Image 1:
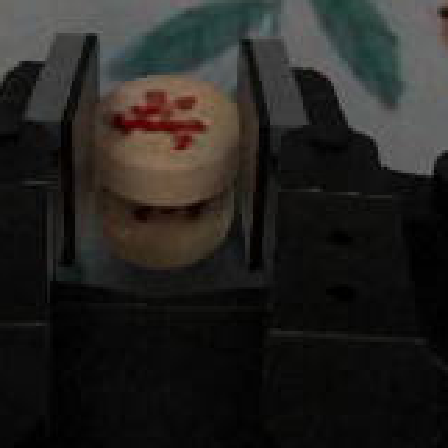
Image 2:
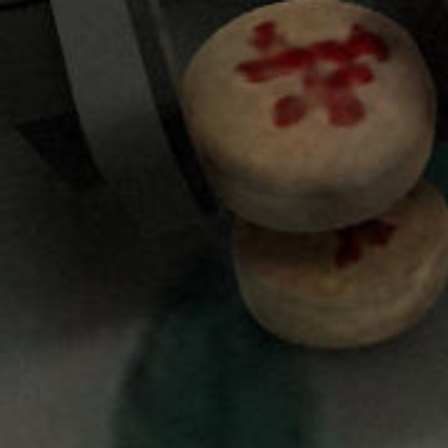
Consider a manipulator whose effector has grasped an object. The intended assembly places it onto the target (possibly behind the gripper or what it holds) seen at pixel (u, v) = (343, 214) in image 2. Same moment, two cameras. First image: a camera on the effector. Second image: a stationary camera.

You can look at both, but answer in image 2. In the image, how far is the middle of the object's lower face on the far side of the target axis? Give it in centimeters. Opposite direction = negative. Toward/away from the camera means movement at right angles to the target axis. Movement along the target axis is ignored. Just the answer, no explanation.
0.2
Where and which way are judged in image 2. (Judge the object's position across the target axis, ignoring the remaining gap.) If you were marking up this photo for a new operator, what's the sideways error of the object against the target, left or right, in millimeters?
Left, 2 mm
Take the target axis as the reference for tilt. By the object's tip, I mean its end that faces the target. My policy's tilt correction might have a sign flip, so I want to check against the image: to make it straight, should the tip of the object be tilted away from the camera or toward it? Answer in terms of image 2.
The tip should be tilted toward the camera.
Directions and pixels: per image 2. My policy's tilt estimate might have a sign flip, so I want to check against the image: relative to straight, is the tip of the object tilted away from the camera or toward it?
The tip is tilted away from the camera.
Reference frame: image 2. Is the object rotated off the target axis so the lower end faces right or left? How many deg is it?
right, 1.6°
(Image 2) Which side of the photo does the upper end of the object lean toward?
The left.
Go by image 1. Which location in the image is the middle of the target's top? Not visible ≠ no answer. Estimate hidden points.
[161, 184]
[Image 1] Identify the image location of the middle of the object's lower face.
[166, 161]
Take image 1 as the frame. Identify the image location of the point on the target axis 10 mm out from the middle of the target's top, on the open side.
[155, 151]
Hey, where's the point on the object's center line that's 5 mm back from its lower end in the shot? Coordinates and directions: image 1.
[166, 137]
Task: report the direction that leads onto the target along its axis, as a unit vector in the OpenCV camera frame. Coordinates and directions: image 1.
[0.12, 0.63, 0.76]
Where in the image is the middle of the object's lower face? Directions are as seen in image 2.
[318, 137]
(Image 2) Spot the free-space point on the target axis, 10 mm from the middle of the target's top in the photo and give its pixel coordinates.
[340, 144]
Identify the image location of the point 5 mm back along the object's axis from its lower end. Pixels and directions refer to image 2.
[314, 108]
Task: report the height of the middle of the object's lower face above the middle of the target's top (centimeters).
1.0 cm
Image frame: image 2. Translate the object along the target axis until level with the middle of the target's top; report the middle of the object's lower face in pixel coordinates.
[323, 206]
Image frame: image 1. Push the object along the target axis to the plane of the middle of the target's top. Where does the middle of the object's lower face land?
[171, 194]
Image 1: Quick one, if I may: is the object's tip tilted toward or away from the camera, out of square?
Toward
